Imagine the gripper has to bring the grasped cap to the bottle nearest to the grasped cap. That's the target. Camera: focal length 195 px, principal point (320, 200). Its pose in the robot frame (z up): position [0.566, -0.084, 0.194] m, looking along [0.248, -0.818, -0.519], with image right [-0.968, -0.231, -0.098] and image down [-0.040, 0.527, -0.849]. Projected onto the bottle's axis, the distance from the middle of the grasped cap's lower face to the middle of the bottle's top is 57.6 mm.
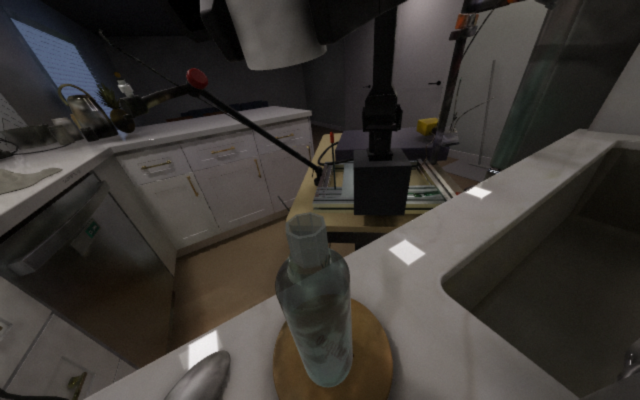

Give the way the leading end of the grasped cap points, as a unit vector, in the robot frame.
[0.00, -0.24, -0.97]
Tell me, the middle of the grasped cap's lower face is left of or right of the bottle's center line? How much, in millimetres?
Right, 3 mm
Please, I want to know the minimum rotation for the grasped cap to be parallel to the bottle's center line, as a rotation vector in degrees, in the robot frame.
[14, 0, 0]
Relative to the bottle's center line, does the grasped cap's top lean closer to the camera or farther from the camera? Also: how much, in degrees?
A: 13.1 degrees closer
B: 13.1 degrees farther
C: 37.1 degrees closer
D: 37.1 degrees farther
A
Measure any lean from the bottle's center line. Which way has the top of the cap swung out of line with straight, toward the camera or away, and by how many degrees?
Toward the camera, 13.1°
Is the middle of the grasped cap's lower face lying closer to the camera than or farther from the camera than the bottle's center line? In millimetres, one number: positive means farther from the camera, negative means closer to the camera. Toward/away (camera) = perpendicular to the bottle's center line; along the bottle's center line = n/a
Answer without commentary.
4
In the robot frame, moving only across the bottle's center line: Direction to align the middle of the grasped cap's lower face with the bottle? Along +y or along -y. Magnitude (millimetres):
+y, 5 mm
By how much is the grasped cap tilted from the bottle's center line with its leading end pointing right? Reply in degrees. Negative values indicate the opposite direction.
5.3
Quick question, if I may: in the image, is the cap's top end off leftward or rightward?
It is off 5.3° leftward.
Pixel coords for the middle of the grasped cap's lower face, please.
(287, 58)
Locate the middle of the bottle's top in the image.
(305, 224)
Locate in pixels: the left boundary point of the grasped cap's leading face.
(248, 67)
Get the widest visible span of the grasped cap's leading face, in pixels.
80 px
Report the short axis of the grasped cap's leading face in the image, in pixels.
14 px
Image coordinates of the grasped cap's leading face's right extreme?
(326, 50)
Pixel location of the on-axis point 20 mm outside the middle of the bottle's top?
(297, 182)
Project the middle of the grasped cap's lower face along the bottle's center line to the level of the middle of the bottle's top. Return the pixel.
(311, 218)
